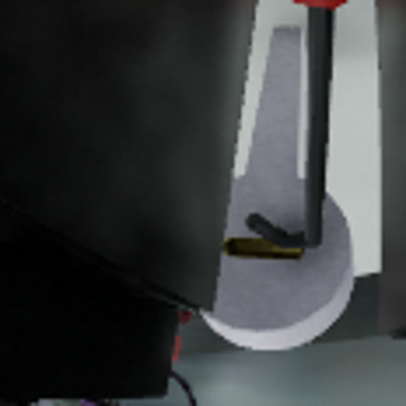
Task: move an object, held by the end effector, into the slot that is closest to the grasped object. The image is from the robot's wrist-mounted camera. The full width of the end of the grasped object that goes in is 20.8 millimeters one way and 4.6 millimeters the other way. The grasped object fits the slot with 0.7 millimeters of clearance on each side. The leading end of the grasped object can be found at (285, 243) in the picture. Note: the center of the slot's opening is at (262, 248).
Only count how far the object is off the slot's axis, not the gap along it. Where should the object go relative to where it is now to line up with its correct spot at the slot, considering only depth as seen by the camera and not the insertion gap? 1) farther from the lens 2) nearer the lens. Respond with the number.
1
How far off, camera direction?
3 mm too close to the camera.
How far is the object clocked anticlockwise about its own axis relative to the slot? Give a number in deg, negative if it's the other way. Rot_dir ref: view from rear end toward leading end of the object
-6
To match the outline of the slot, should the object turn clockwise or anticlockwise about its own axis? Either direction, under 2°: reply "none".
anticlockwise
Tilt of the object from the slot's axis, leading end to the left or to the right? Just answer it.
left
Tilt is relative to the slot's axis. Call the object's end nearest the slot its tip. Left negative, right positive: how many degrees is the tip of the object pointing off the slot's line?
-6°
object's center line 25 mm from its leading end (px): (284, 205)
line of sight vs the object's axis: 23°
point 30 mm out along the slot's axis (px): (245, 207)
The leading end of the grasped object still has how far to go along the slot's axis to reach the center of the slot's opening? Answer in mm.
Unclear from this far: about 0 to 11 mm. A closer look would settle it.
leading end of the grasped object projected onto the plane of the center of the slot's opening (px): (287, 249)
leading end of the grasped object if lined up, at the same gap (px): (260, 243)
